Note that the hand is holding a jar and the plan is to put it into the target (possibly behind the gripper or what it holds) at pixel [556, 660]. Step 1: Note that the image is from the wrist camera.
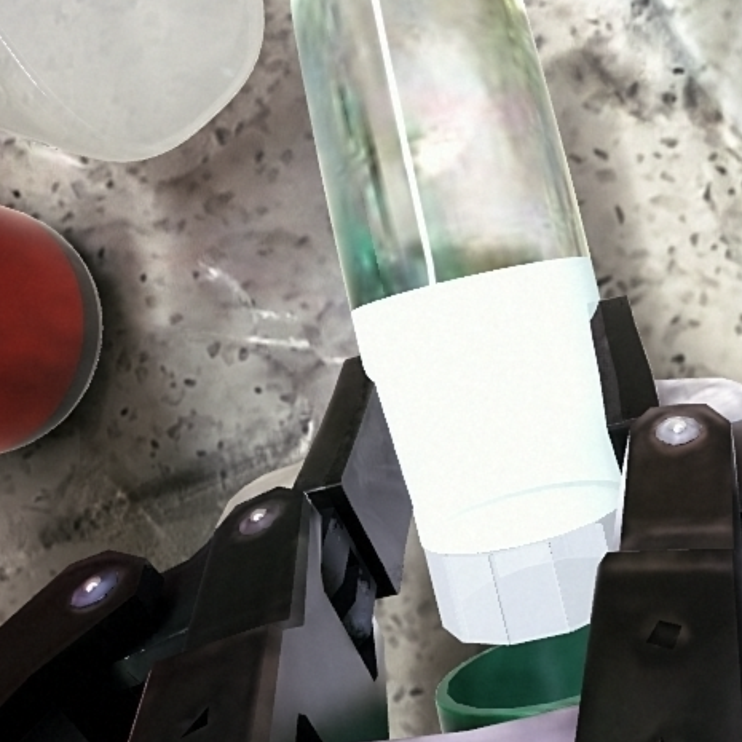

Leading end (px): (544, 594)
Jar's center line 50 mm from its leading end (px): (477, 316)
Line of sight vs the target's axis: 74°
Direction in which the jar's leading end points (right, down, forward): [0.23, 0.97, 0.04]
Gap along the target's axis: 10.4 mm
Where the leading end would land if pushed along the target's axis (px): (558, 654)
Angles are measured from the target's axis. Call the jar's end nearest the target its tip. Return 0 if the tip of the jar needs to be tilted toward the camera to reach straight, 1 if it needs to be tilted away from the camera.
0
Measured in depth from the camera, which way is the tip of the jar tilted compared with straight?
Away from the camera
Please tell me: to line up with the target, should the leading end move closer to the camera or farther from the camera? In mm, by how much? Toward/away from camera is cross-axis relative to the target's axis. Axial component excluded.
Closer, 3.4 mm
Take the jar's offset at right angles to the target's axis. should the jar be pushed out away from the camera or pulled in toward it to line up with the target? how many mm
pulled in toward the camera, 3.4 mm
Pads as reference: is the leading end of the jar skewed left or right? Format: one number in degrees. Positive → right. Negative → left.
0
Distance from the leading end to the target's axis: 3.5 mm
